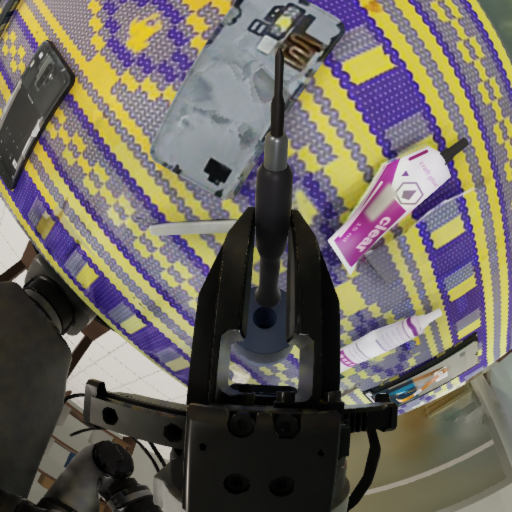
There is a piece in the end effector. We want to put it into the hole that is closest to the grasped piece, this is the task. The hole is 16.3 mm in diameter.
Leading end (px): (267,296)
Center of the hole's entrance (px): (264,317)
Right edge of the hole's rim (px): (277,318)
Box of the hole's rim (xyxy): [252, 306, 277, 328]
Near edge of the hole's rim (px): (263,328)
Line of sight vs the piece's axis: 28 deg
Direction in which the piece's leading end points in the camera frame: [0.01, 0.61, 0.79]
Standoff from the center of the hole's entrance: 21.2 mm
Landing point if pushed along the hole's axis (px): (266,311)
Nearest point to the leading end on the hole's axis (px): (266,303)

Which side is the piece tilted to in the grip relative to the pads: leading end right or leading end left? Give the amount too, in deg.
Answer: Right, 1 deg

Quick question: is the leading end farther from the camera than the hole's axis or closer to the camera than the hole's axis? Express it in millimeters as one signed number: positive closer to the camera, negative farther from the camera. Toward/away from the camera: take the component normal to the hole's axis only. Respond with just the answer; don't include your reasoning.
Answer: -4.5

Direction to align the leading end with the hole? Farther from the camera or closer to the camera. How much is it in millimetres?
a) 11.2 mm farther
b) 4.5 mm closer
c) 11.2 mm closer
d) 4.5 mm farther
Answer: b
